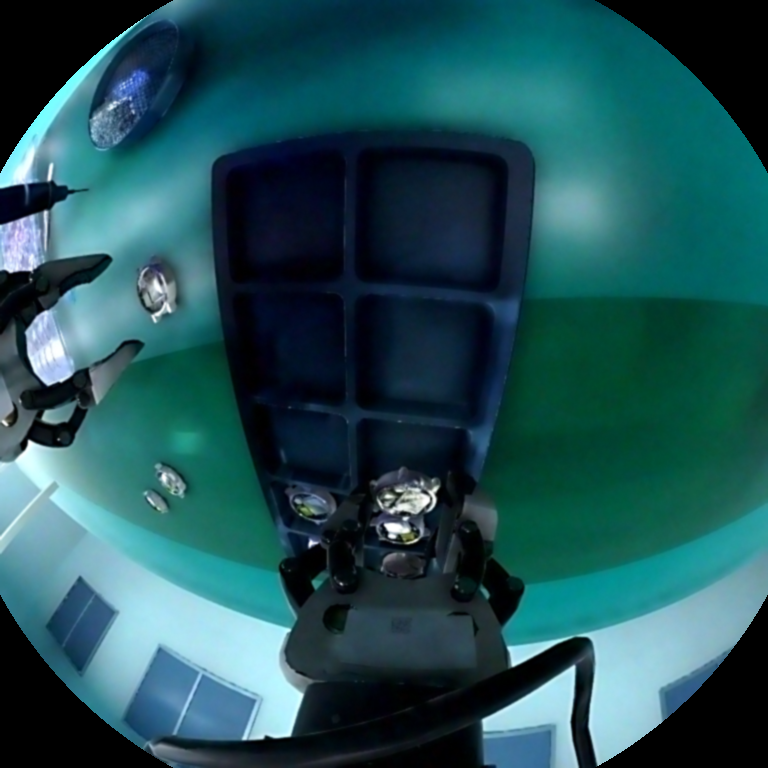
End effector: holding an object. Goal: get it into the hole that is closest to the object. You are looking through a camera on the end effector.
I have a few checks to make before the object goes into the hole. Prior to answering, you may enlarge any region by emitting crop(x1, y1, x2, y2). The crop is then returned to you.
crop(300, 410, 500, 610)
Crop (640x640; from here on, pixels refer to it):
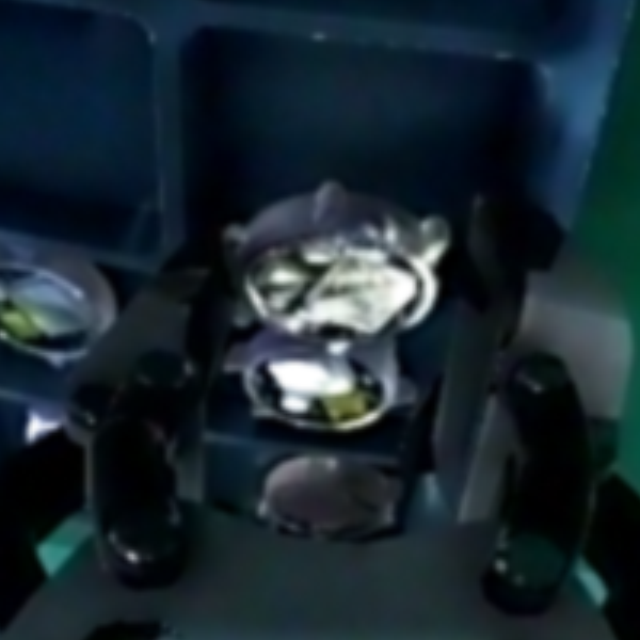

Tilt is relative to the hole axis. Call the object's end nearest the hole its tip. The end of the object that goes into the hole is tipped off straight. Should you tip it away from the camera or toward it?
away

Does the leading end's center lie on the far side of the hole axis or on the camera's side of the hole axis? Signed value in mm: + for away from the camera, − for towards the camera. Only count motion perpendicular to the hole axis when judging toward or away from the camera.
+11

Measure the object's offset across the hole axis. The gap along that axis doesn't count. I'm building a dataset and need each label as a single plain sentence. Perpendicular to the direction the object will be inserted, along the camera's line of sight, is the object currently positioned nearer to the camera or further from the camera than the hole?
It is positioned further from the camera.

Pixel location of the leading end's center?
[337, 250]

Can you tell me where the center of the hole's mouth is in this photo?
[351, 178]

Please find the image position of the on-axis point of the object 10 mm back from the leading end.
[334, 293]

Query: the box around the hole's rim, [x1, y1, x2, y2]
[181, 21, 552, 301]

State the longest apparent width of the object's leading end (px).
195 px

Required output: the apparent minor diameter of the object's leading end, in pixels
117 px

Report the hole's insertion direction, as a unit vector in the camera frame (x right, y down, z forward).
[0.16, -0.46, 0.87]

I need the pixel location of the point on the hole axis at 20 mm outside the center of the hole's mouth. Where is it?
[340, 257]

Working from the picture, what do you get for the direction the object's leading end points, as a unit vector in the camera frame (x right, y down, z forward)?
[0.10, -0.54, 0.84]

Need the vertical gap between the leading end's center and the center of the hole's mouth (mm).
9 mm

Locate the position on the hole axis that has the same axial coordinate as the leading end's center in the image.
[346, 210]
